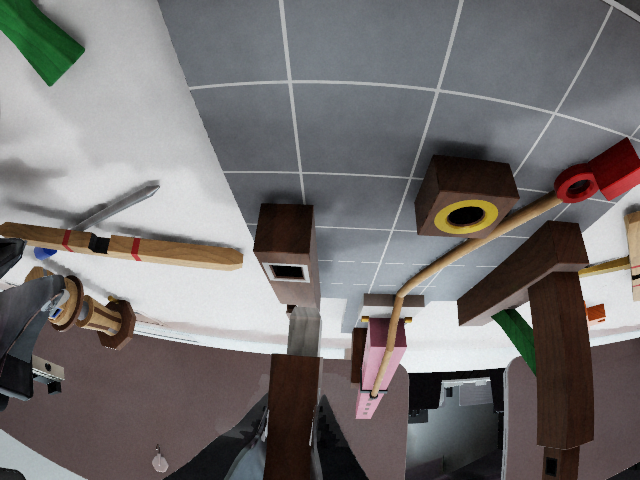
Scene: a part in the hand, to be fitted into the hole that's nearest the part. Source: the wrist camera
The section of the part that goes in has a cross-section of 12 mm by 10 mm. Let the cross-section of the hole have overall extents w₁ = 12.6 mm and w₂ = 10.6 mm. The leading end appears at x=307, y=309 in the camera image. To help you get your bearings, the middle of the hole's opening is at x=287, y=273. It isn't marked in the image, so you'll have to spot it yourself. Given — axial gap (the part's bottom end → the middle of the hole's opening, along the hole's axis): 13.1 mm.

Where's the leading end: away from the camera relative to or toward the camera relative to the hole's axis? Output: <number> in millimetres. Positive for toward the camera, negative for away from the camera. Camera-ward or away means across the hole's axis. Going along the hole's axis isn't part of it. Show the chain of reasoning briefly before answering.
Leading end at x=307, y=309, hole at x=287, y=273
Gap along the axis ≈ 13.1 mm
Pushed straight in, it lands at x=310, y=273
Its miss has a component of 1.9 px toward the camera
Scale that way ≈ 0.96 px/mm
Offset = 1.9 / 0.96 = 2.0 mm
=> 2.0

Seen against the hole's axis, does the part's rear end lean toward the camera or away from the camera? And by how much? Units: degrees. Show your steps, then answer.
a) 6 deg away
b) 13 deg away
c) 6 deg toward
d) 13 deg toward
If it were straight, the part would be seen about 76° from end-on
It's seen about 82° from end-on
Its rear end leans 82 - 76 = 6° away from the camera, so its leading end points toward the camera
=> a

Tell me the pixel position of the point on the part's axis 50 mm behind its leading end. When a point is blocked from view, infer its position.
x=296, y=451

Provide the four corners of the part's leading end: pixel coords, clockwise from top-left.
x=293, y=306, x=319, y=307, x=321, y=312, x=297, y=310

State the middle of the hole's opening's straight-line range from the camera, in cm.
11.6 cm

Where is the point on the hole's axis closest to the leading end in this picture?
x=283, y=308
